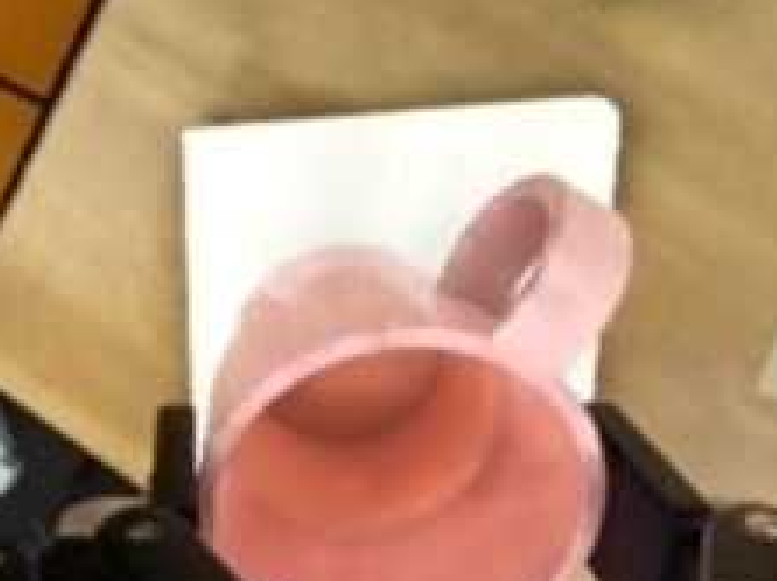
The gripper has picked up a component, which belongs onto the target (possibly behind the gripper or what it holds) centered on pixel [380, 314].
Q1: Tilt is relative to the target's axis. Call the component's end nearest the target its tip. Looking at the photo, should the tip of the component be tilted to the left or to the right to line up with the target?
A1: To the right.

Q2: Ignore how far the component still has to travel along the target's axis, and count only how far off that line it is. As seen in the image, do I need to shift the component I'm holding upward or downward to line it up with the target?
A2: upward

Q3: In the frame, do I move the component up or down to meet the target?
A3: up

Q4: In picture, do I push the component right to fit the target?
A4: Yes

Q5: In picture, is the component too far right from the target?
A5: No

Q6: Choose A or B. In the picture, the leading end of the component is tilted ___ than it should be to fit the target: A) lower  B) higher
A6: B

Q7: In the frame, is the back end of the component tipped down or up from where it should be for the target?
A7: down

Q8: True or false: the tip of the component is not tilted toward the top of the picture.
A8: False
